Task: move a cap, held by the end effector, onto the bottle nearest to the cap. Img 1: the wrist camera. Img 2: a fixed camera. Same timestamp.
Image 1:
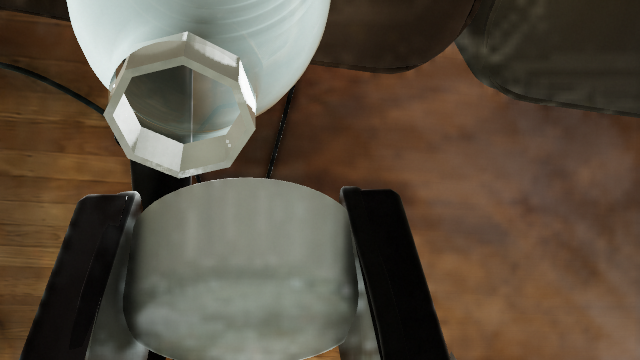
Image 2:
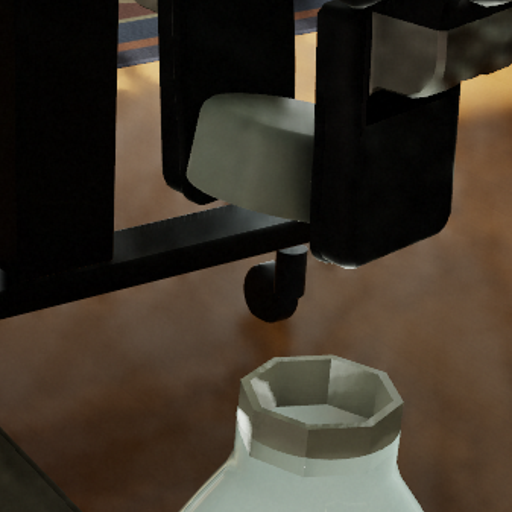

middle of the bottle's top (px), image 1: (181, 122)
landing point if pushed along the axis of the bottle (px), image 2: (270, 363)
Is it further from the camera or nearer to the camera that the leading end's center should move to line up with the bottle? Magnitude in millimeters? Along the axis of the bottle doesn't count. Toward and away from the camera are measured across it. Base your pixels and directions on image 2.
8 mm nearer
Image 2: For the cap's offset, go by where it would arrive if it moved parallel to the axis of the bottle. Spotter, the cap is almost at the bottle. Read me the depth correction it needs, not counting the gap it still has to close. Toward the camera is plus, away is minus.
+8 mm
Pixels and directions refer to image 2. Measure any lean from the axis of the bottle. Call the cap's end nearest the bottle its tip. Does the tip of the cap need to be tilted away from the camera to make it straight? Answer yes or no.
yes
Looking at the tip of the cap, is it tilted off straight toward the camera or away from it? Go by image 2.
Toward
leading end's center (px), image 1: (247, 243)
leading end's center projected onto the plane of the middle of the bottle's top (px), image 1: (247, 120)
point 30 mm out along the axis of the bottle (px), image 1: (160, 257)
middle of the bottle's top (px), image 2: (320, 390)
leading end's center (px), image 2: (283, 195)
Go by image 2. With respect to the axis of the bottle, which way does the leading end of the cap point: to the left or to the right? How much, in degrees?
9 deg left
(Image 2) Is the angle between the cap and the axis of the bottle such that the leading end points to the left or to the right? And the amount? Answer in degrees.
9 deg left
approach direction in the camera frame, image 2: [0.01, 0.87, 0.50]
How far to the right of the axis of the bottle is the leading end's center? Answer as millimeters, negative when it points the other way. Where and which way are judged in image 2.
-8
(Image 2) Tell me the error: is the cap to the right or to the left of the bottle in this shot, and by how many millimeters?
To the left, 8 millimeters
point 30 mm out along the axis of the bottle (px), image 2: (338, 205)
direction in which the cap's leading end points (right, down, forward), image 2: [-0.16, 0.91, 0.39]
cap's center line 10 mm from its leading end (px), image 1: (247, 313)
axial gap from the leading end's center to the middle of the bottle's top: 28 mm
